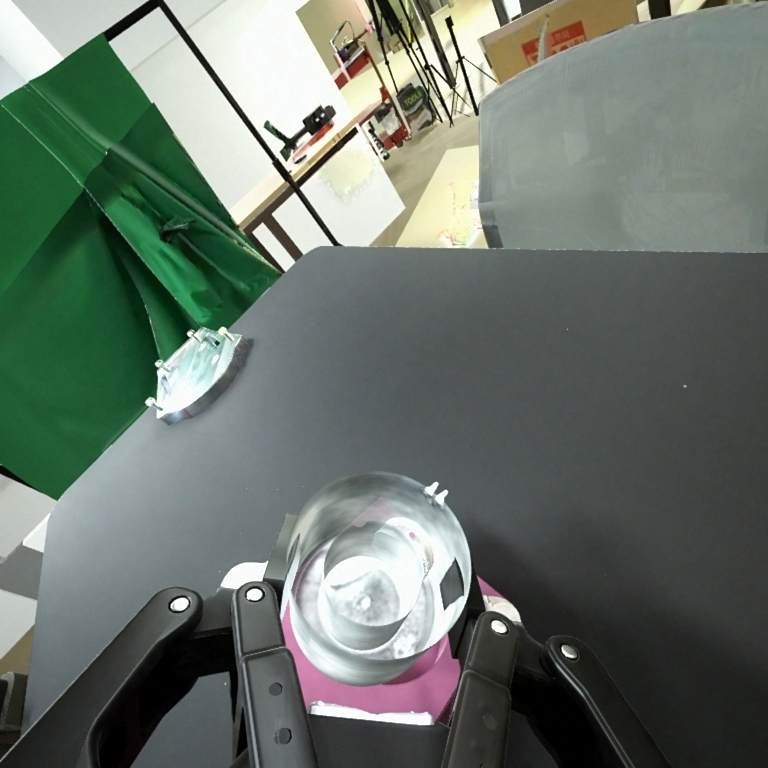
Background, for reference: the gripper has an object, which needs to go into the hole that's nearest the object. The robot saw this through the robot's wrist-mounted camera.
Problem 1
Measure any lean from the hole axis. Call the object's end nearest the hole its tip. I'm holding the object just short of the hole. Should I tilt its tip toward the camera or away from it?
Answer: Toward the camera.

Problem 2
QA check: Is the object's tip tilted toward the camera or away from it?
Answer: The tip is tilted 6.2° away from the camera.

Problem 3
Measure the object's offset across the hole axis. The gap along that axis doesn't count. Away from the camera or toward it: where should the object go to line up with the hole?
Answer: Away from it

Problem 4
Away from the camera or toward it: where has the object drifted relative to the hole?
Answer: Toward it

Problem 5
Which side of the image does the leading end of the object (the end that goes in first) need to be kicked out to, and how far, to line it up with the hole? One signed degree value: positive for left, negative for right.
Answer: -2.6°

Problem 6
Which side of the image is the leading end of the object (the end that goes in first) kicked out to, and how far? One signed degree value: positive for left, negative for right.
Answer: 2.6°

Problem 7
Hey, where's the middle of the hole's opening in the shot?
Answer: (386, 607)

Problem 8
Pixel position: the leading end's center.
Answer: (363, 600)

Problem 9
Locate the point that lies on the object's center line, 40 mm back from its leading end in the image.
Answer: (377, 562)

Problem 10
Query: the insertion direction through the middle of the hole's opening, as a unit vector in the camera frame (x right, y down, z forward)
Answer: [-0.14, 0.77, 0.62]

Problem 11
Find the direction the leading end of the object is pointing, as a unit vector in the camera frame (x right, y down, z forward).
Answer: [-0.15, 0.69, 0.71]

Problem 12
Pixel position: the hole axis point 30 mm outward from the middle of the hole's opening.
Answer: (397, 576)

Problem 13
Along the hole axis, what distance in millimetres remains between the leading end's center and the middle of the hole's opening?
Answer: 23.5 mm

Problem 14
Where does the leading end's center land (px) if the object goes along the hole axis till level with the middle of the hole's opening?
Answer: (357, 623)
